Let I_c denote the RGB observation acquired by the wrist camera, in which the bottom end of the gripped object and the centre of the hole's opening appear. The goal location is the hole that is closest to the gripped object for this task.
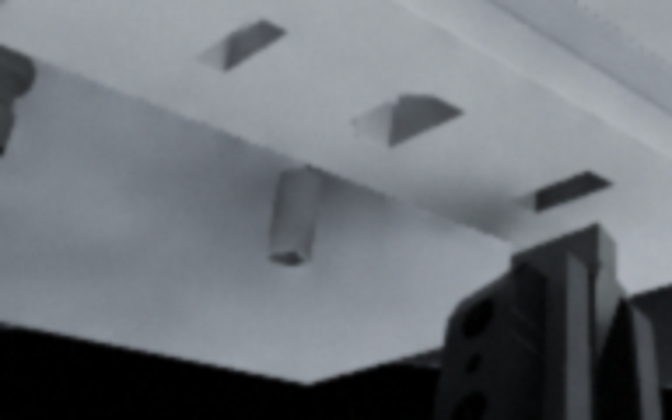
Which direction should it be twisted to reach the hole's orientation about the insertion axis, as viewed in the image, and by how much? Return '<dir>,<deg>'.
counterclockwise,10
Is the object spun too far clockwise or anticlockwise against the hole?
clockwise
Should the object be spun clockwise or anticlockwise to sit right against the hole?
anticlockwise
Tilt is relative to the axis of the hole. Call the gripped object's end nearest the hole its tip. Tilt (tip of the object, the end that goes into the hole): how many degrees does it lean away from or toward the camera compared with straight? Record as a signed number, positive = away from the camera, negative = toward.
21°
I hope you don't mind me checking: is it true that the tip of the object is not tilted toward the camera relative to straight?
Yes
